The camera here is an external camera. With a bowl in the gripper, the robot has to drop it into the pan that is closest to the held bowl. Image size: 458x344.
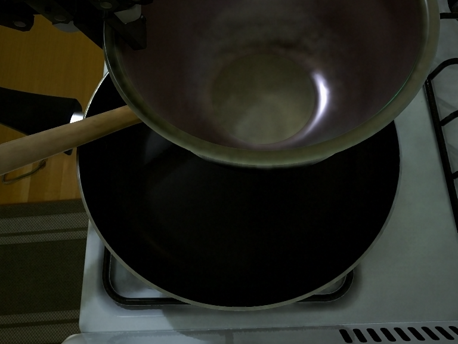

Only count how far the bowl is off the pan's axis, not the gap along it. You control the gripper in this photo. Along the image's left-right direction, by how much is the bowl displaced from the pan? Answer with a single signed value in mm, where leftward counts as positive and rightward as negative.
-16.1 mm
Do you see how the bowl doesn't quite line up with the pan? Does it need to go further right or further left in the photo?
It needs to go further left.
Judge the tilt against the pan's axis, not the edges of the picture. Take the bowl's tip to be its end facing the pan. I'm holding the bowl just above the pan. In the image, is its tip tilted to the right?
Yes
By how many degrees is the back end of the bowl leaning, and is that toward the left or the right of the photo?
3°, toward the left.
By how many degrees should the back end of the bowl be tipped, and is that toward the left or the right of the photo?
3°, toward the right.
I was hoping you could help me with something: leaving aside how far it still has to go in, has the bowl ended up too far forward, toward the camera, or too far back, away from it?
back
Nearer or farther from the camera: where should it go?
nearer
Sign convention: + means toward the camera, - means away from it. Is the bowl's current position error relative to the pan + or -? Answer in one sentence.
The error is -.
